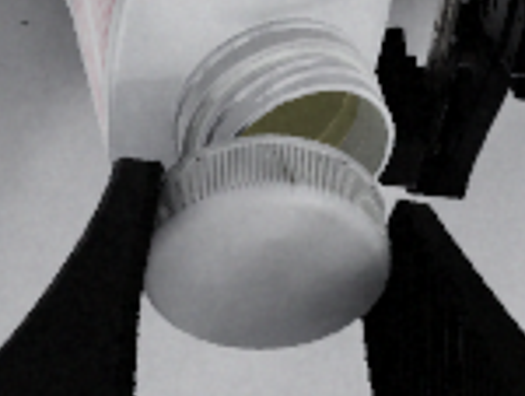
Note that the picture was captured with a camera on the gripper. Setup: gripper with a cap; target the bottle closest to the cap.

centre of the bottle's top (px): [306, 165]
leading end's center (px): [265, 221]
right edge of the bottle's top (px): [392, 116]
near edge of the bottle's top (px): [275, 100]
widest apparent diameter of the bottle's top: 200 px
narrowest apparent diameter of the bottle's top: 132 px
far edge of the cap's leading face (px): [300, 291]
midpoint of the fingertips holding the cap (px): [263, 232]
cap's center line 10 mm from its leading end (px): [265, 272]
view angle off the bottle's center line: 50°
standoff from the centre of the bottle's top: 8.6 mm
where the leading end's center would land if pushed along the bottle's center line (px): [248, 184]
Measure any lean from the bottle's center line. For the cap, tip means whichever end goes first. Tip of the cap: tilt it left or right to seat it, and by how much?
Left by 19°
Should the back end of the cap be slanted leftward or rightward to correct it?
It should be slanted rightward.
